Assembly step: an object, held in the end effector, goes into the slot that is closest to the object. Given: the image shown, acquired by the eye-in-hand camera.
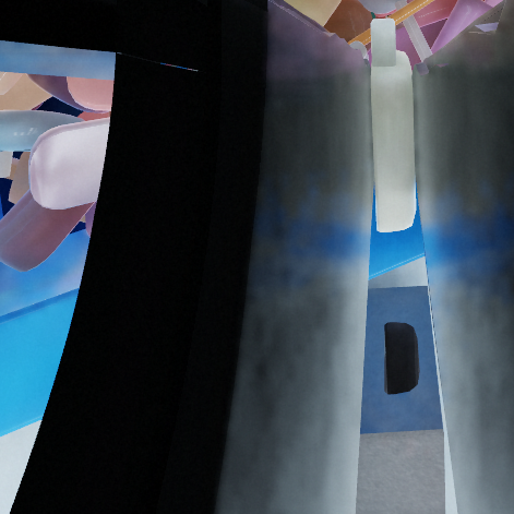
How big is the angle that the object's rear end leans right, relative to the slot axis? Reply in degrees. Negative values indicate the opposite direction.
1
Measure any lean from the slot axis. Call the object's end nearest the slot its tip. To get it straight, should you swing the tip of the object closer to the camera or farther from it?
closer
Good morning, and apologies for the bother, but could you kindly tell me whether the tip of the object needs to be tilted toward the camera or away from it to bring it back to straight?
Toward
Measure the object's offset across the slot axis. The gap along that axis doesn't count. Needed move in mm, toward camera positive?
-9.7 mm
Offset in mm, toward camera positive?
9.7 mm
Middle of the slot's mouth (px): [401, 355]
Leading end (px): [395, 214]
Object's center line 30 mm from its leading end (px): [389, 37]
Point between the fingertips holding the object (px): [391, 55]
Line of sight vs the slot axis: 42 degrees
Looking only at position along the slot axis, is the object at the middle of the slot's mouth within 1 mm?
No
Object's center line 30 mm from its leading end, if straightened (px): [387, 34]
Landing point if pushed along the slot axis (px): [402, 405]
